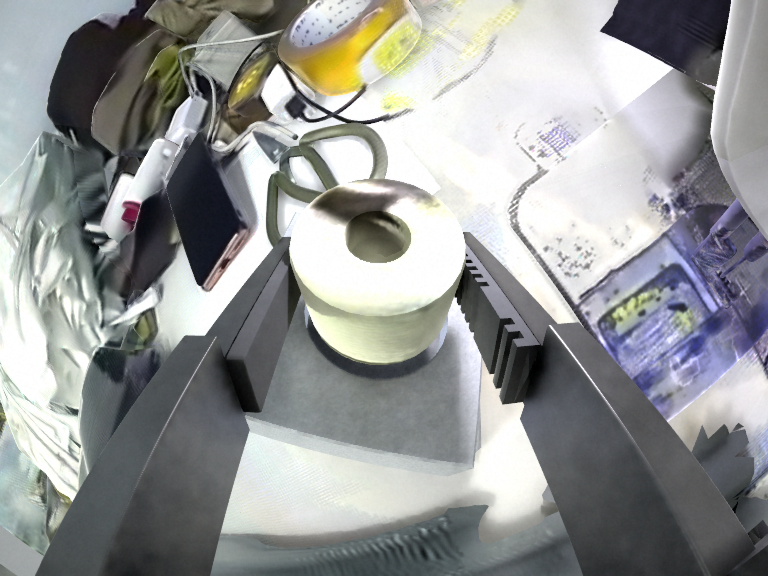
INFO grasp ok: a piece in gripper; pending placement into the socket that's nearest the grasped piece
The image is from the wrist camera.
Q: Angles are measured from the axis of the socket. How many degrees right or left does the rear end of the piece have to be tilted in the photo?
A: 5° right.
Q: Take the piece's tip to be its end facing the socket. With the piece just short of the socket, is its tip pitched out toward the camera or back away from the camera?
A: Back away from the camera
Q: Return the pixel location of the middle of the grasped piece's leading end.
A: (378, 299)
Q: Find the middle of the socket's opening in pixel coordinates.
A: (377, 309)
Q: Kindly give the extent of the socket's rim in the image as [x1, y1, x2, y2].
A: [304, 254, 448, 378]
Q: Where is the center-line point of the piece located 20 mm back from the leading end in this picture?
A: (378, 260)
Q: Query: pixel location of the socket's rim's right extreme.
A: (448, 322)
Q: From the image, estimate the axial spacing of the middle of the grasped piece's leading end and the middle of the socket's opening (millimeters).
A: 5.5
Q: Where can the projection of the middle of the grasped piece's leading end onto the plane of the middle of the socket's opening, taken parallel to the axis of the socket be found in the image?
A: (376, 309)
